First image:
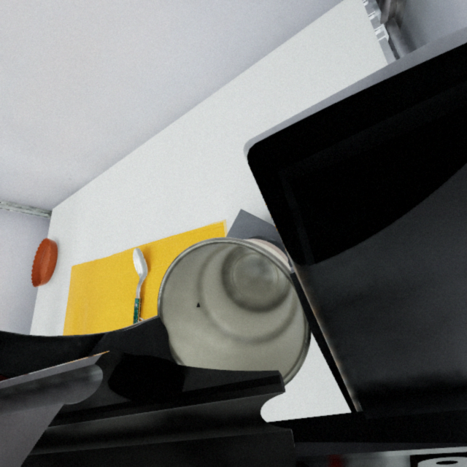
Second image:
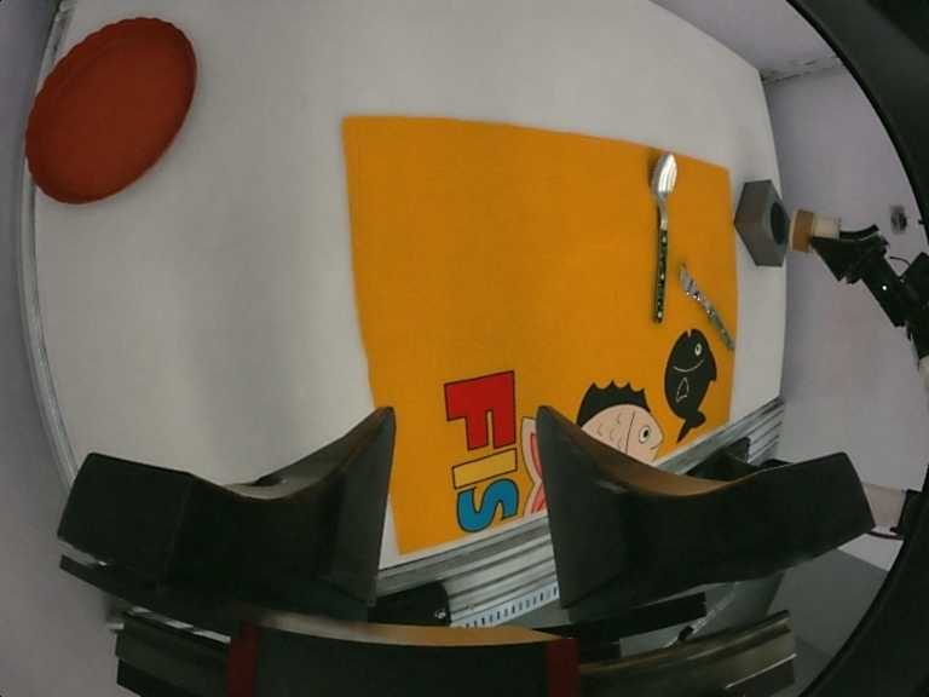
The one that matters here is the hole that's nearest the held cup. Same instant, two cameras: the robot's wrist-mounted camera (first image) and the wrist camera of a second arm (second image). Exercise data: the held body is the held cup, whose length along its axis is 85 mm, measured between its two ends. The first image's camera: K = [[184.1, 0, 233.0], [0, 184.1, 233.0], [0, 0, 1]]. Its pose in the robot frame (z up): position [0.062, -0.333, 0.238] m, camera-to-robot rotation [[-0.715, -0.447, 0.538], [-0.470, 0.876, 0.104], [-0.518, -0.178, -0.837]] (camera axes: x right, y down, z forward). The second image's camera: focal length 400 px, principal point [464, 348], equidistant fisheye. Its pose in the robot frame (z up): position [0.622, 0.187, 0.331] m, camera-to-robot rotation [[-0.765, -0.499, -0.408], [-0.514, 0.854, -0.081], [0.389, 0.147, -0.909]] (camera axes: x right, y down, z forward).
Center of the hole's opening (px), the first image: [257, 269]
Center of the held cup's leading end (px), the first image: [254, 276]
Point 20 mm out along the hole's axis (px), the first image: [249, 269]
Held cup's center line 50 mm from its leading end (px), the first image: [241, 294]
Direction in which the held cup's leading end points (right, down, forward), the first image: [0.28, -0.02, 0.96]
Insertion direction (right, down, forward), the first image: [0.52, 0.18, 0.84]
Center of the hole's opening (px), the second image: [778, 223]
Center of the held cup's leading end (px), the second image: [792, 227]
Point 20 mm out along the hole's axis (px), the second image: [788, 223]
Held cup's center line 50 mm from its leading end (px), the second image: [819, 235]
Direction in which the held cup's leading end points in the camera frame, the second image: [-0.59, -0.35, 0.73]
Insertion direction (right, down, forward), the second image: [-0.39, -0.15, 0.91]
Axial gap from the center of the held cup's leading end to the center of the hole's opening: 23 mm
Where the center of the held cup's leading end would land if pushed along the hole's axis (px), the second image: [780, 227]
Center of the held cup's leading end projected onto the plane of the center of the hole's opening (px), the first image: [264, 275]
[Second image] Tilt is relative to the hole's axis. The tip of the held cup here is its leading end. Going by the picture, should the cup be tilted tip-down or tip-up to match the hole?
tip-down
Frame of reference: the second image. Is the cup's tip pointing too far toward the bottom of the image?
No
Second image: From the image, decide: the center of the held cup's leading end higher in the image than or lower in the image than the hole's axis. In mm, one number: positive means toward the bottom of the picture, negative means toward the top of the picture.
8
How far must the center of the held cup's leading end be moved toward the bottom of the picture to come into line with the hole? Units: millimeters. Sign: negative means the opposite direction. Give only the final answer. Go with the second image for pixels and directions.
-8
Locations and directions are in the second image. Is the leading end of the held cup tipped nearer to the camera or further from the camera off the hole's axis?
Nearer
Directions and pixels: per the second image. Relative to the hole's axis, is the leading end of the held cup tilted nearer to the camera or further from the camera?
Nearer
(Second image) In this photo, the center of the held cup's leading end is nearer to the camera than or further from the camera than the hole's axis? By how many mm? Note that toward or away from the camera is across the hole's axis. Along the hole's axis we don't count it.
Further, 6 mm
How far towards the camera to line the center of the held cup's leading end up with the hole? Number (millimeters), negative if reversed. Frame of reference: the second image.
6
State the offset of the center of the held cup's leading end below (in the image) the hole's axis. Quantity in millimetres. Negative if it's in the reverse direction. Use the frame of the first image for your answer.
6
